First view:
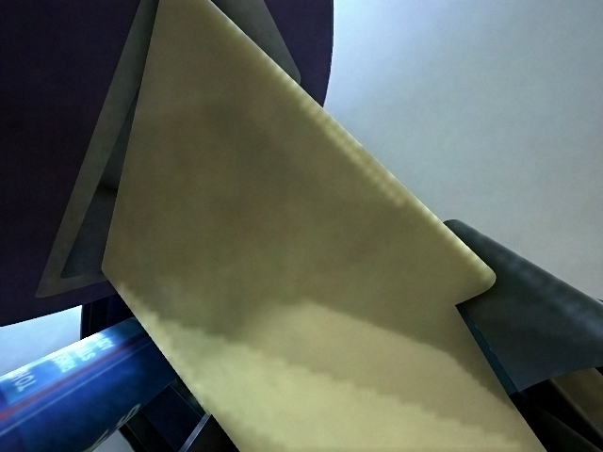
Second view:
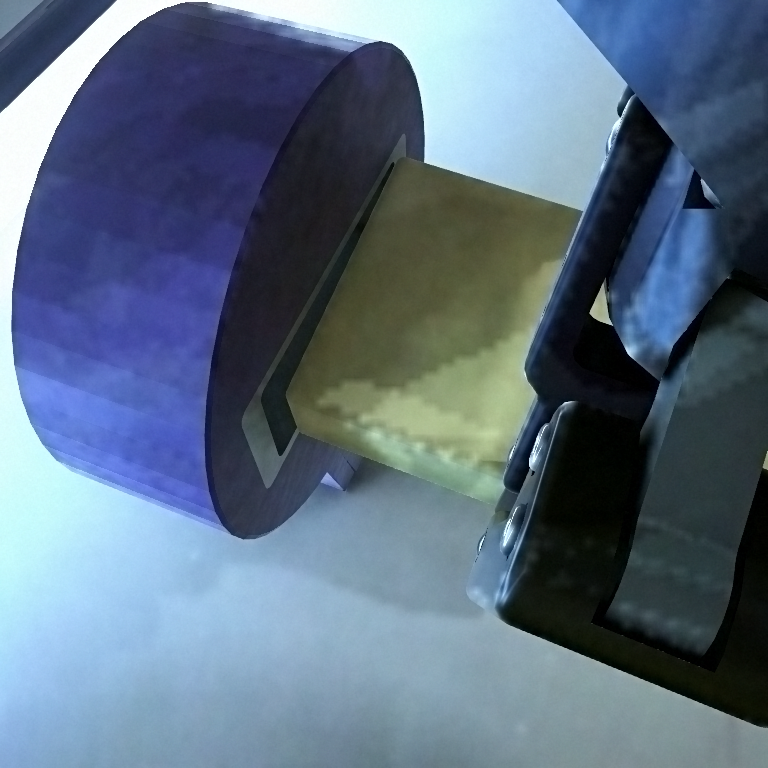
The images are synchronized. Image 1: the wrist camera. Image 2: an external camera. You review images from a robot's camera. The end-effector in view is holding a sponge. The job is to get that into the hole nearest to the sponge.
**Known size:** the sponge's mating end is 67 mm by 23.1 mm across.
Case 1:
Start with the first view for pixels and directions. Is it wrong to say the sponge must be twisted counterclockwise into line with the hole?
Yes

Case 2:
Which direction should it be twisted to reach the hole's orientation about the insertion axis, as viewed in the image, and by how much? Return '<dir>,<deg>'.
clockwise,8

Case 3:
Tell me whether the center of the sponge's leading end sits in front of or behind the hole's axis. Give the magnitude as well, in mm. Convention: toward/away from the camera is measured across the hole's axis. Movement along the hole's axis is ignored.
3 mm in front

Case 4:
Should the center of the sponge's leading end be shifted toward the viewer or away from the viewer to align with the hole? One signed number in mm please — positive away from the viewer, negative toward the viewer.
3

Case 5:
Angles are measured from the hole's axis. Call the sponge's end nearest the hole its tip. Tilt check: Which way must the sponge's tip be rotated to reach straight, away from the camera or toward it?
The tip must be rotated 2° away from the camera.

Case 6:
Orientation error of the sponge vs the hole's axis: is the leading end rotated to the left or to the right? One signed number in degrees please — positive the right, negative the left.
-3

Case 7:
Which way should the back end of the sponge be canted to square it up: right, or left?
It should be canted left.

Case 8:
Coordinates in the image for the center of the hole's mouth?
(173, 186)

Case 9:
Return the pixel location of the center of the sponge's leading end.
(175, 178)

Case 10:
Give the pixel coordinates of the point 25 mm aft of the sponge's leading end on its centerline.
(237, 251)

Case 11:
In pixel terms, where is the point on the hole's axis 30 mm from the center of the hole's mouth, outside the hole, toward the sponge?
(238, 273)

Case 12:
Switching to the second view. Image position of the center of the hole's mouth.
(338, 304)

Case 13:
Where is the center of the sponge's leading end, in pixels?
(347, 291)

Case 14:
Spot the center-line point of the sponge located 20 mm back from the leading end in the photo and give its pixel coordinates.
(427, 318)

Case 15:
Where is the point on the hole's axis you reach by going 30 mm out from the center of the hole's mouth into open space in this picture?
(459, 342)

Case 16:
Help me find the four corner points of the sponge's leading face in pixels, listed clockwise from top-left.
(398, 151), (399, 208), (295, 432), (281, 395)

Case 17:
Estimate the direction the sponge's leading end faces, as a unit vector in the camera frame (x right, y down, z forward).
[-0.93, -0.33, 0.17]

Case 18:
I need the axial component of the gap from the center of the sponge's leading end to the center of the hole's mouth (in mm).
1

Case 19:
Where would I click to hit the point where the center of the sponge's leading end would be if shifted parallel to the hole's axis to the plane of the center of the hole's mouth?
(344, 290)

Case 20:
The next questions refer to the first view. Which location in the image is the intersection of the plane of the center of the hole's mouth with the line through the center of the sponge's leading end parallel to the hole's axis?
(173, 176)
